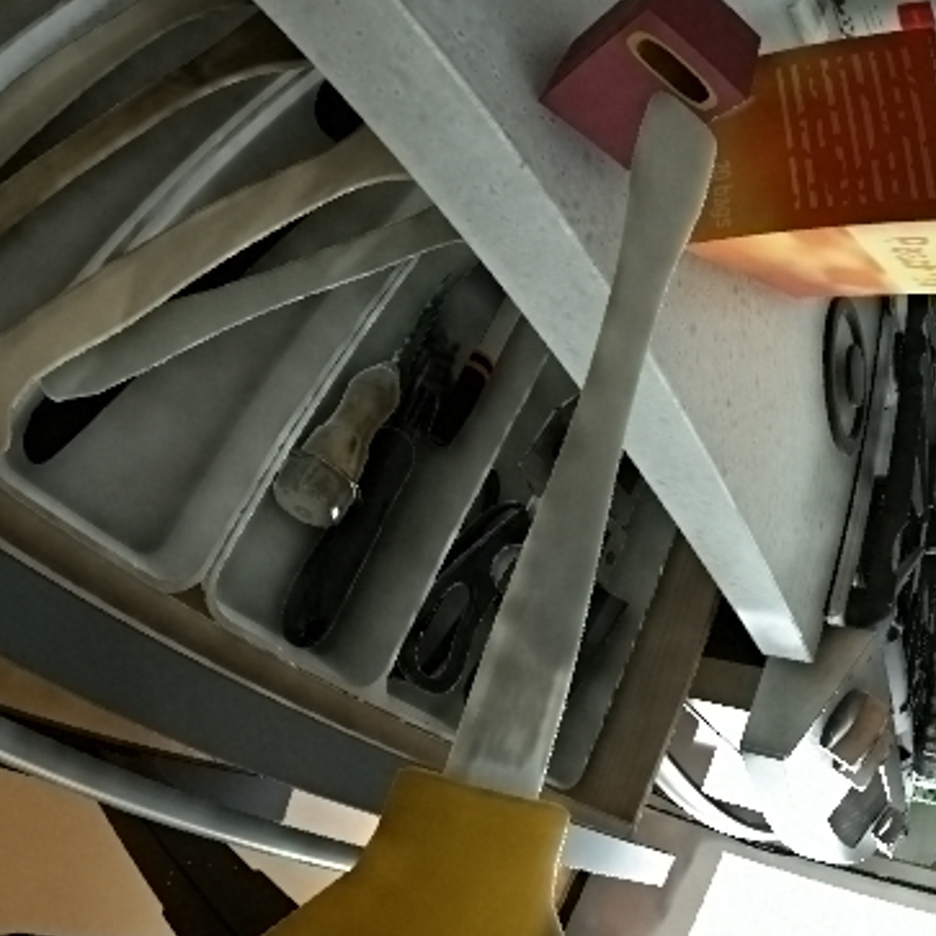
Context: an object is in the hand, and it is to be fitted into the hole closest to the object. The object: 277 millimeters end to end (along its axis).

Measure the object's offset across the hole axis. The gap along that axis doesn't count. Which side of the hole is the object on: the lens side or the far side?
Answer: the far side

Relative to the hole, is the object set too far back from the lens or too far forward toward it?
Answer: Too far back from the lens, 7 mm.

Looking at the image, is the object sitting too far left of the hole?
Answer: No

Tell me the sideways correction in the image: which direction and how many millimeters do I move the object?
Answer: Left, 7 mm

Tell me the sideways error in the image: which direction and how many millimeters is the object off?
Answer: Right, 7 mm

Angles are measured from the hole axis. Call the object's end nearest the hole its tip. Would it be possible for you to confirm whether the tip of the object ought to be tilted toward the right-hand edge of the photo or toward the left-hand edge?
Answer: It ought to be tilted toward the right-hand edge.

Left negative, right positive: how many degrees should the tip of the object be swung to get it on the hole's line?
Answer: 1.6°

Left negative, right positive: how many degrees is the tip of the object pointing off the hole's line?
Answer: -1.6°

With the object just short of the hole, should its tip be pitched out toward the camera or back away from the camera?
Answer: Out toward the camera

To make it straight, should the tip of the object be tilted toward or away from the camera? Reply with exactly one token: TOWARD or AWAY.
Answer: TOWARD

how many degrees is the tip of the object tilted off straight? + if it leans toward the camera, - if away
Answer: -3.5°
